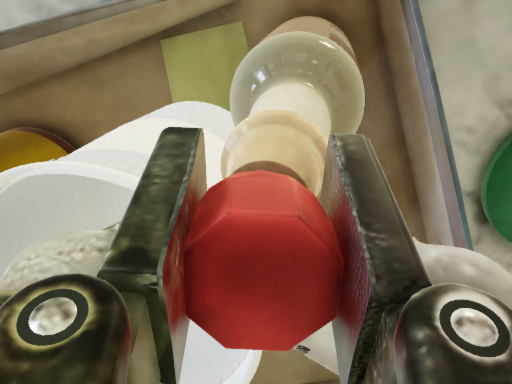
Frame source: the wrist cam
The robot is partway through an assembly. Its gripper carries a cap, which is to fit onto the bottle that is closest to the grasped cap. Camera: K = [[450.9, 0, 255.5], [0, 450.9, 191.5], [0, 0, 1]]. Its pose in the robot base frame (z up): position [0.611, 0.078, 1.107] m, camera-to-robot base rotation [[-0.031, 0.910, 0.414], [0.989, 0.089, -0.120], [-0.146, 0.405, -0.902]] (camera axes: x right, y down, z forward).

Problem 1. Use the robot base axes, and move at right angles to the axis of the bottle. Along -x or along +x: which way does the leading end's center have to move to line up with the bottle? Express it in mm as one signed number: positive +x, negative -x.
0
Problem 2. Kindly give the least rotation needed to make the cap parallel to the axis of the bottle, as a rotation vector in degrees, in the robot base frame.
[8, 1, 0]
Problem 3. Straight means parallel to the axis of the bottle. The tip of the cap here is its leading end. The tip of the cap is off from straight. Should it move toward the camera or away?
toward
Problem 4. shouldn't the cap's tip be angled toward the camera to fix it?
yes
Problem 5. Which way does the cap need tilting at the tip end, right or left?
Right
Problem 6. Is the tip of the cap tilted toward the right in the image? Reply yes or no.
no
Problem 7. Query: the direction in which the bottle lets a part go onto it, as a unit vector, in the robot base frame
[0.00, 0.00, -1.00]
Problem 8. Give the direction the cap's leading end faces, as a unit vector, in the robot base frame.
[0.02, -0.14, -0.99]
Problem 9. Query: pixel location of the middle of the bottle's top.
[265, 202]
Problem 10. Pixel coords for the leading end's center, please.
[259, 235]
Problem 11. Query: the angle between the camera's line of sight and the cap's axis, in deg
29°
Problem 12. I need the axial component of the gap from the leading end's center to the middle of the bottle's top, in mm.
13 mm
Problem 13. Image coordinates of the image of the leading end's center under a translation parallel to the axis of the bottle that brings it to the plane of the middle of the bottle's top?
[268, 203]
